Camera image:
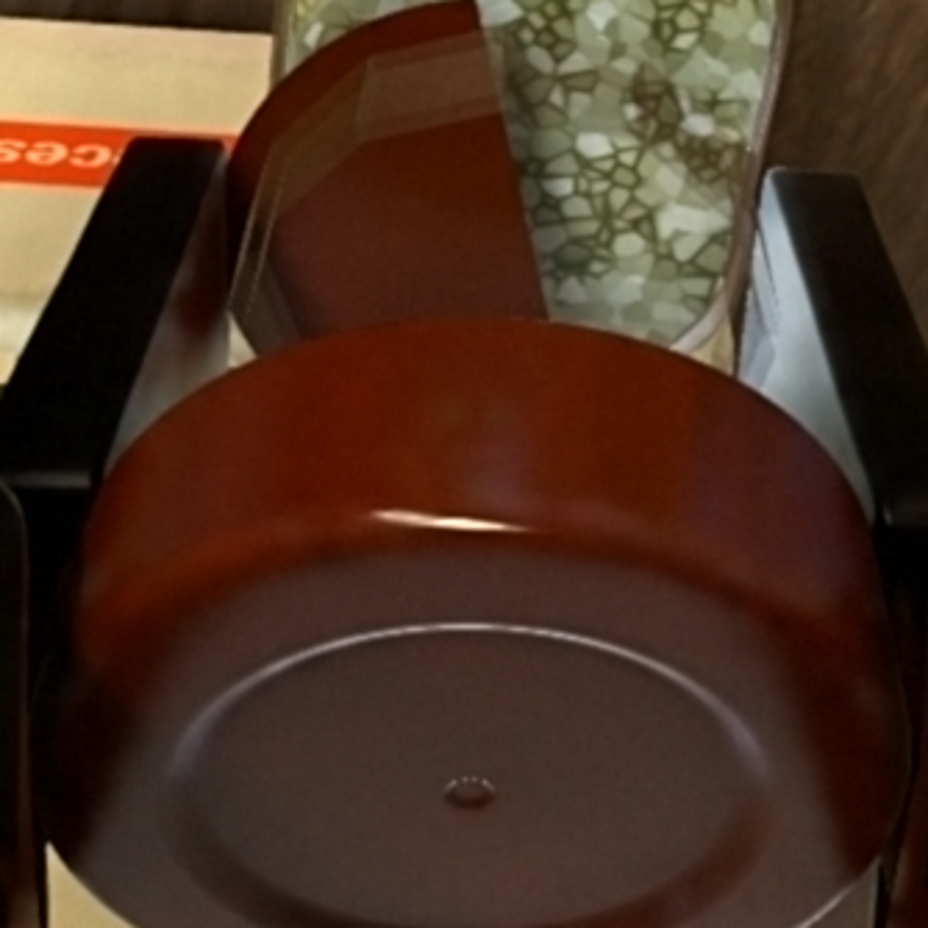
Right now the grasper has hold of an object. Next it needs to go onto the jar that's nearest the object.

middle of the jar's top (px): [501, 334]
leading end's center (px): [479, 594]
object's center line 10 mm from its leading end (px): [471, 769]

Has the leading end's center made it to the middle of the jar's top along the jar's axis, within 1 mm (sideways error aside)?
no
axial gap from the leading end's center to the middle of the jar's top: 22 mm
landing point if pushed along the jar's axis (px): [495, 331]
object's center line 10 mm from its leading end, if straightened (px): [469, 754]

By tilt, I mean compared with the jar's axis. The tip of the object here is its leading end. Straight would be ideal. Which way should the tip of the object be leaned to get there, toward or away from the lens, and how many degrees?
Away from the lens, 7°

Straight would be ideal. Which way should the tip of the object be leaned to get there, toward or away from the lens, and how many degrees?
Away from the lens, 7°

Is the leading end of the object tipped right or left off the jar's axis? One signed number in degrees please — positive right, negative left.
-1

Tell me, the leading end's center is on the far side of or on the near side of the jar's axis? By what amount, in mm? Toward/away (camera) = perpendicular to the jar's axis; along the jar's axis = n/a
0 mm
